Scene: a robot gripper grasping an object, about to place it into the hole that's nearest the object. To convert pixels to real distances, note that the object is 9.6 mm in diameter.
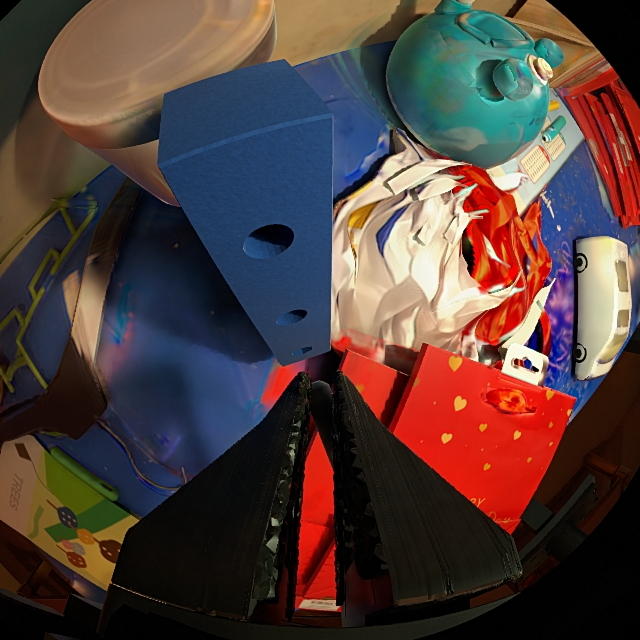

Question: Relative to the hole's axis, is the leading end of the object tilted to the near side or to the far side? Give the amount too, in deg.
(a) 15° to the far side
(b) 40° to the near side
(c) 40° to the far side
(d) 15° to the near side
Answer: d
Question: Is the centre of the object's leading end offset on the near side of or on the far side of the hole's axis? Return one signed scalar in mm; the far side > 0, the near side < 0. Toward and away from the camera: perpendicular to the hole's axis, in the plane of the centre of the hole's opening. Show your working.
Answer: Leading end at (314, 382), hole at (291, 317)
Gap along the axis ≈ 28.3 mm
Pushed straight in, it lands at (290, 313)
Its miss has a component of 4.3 px to the near side
Scale that way ≈ 1.0 px/mm
Offset = 4.3 / 1.0 = 4.3 mm
Answer: -4.3
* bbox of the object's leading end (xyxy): [303, 378, 324, 386]
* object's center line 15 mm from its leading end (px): (328, 421)
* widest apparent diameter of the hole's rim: 33 px
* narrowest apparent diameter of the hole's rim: 13 px
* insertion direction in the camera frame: [-0.33, -0.88, 0.35]
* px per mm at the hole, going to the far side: 1.0
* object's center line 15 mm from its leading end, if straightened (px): (328, 422)
